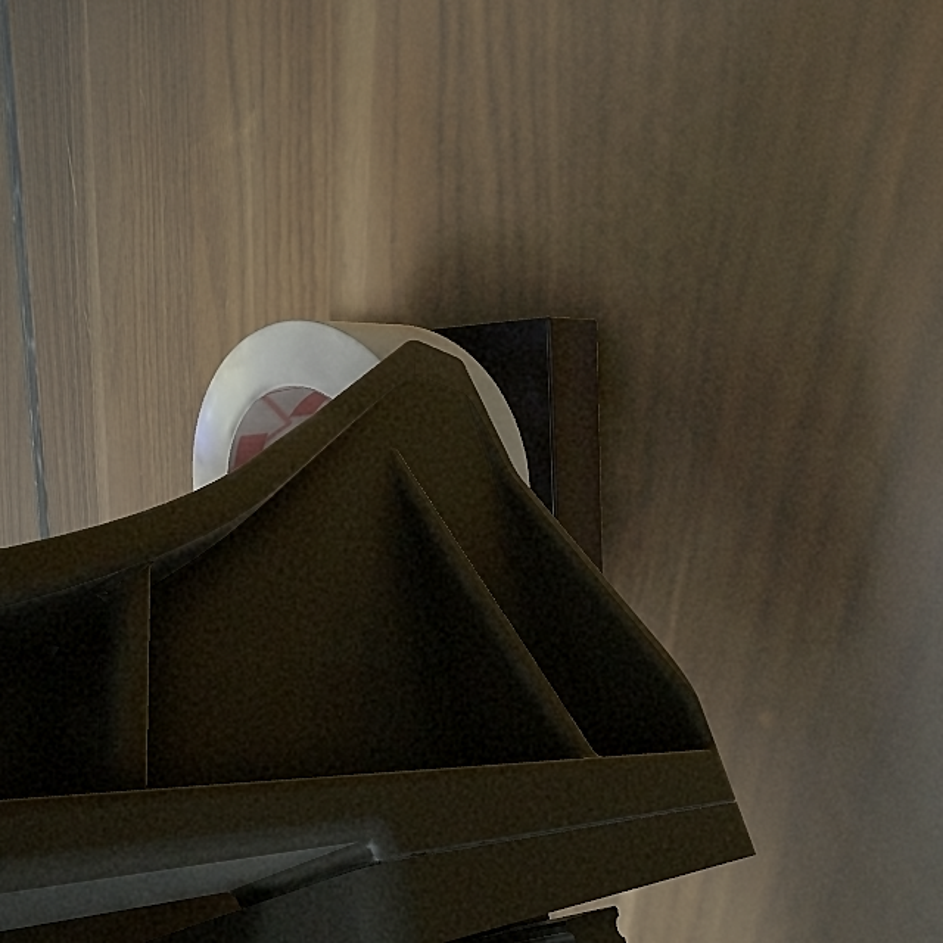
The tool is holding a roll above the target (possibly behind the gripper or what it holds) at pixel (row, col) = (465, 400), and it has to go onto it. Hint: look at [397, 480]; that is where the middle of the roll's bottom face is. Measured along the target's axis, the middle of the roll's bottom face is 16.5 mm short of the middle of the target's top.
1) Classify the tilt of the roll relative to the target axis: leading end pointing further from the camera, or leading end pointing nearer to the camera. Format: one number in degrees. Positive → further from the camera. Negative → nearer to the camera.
6
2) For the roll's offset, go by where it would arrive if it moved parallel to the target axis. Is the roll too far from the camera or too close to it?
Too close to the camera, by 16.1 mm.
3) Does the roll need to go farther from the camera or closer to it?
Farther from the camera, by 16.1 mm.
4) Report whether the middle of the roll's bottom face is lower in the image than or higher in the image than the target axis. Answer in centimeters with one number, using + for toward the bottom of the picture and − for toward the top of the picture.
0.34
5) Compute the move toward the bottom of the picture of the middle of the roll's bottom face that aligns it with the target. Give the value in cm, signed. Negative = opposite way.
-0.34
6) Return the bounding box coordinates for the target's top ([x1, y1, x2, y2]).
[280, 314, 560, 628]
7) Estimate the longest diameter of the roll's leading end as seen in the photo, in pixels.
309
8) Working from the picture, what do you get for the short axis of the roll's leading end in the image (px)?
232
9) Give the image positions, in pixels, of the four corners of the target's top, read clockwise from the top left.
[280, 343], [550, 314], [560, 628], [298, 568]
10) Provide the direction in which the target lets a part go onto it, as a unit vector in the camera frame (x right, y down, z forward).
[0.65, -0.13, 0.75]
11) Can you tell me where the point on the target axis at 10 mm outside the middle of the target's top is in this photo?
[369, 471]
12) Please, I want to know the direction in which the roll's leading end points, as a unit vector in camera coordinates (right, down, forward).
[0.57, -0.13, 0.81]
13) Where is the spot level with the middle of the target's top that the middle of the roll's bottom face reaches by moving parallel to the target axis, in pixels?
[449, 470]
